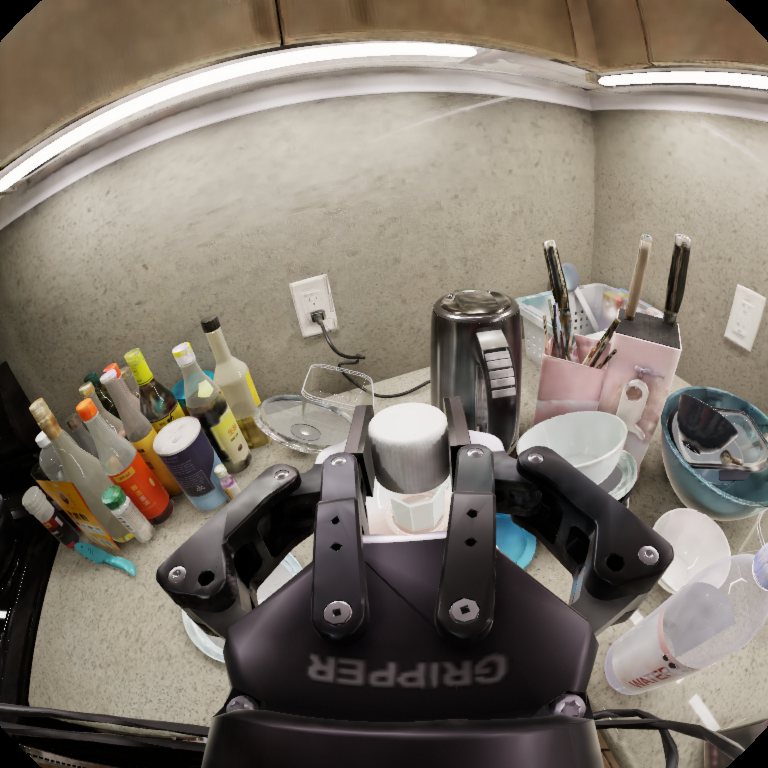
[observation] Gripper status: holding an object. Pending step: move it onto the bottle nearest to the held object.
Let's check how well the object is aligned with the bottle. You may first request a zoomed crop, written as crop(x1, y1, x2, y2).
crop(310, 390, 470, 550)
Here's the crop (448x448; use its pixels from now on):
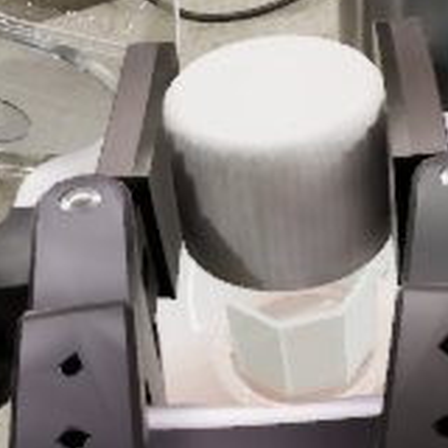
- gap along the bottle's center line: 15.5 mm
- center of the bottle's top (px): (294, 262)

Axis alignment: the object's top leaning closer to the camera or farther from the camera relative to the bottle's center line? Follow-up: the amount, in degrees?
9 degrees farther

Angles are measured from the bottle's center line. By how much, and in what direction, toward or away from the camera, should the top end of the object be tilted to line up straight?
9° toward the camera
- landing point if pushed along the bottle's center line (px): (295, 284)

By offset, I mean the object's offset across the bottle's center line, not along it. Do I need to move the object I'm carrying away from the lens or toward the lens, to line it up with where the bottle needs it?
I need to move it away from the lens.

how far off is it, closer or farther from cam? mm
closer, 4.8 mm

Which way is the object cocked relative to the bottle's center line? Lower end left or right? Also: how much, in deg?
1 degree left
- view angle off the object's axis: 51 degrees
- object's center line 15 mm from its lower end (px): (279, 139)
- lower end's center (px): (288, 221)
